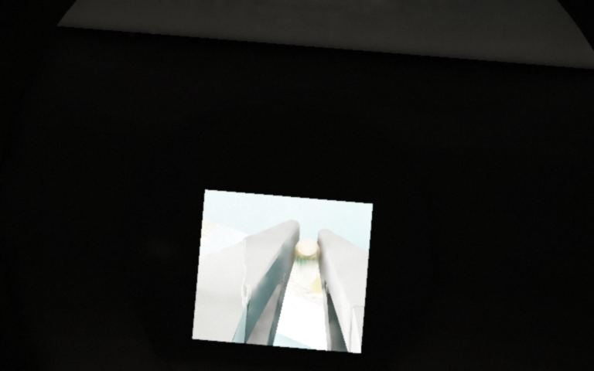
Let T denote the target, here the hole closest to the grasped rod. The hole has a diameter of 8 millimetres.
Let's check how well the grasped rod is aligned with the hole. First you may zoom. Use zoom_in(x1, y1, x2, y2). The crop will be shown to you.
zoom_in(250, 210, 350, 310)
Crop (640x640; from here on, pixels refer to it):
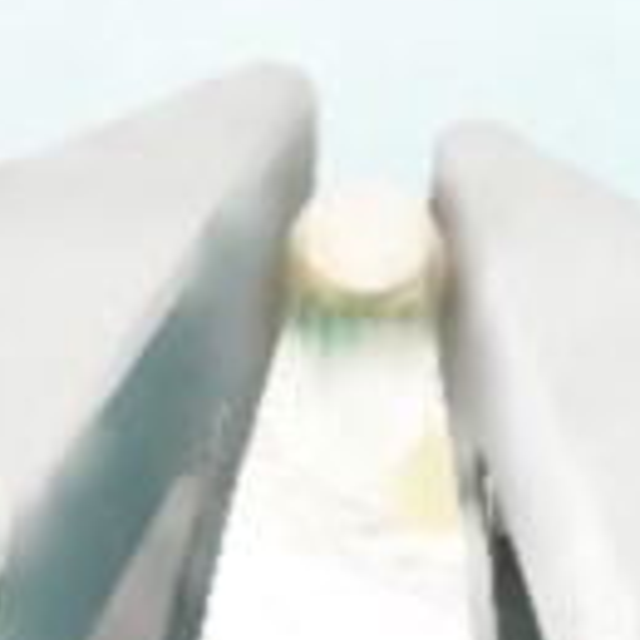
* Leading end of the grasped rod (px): (347, 433)
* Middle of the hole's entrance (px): (445, 466)
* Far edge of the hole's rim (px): (423, 403)
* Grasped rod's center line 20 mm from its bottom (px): (363, 274)
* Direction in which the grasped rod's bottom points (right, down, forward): [-0.03, 0.52, 0.86]
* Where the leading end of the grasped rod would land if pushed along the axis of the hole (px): (358, 462)

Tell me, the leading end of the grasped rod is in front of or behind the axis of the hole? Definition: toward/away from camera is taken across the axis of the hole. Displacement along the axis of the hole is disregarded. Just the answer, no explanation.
Behind

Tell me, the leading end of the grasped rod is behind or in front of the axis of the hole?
Behind

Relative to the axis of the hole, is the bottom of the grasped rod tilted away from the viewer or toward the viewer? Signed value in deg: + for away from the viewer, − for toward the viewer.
7.4

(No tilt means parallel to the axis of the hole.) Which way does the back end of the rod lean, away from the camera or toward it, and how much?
Toward the camera, 7.4 degrees.

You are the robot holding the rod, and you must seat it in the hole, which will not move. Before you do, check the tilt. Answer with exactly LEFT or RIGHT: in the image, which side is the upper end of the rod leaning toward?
RIGHT
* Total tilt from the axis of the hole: 12.2 degrees
